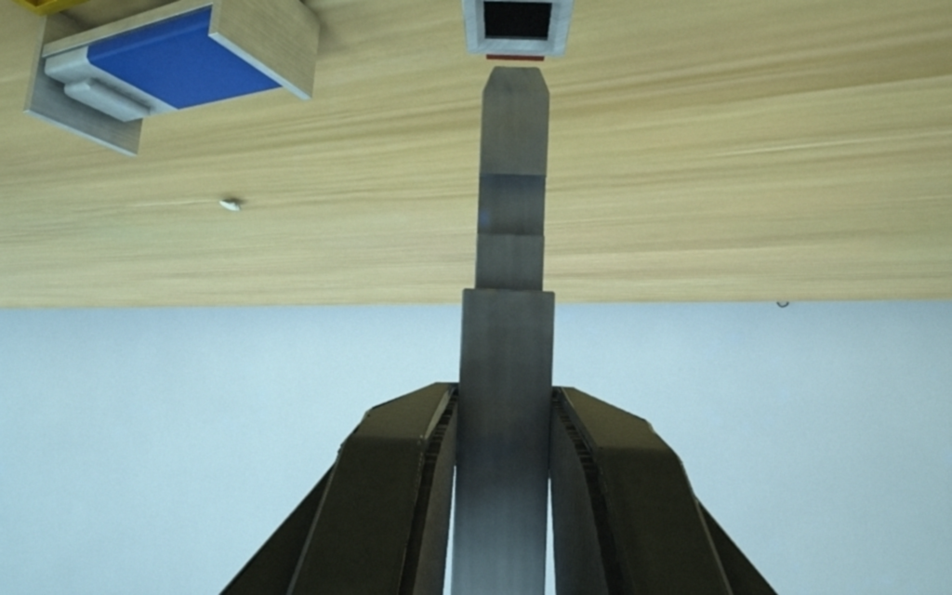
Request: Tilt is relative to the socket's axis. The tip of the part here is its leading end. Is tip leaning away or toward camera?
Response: toward
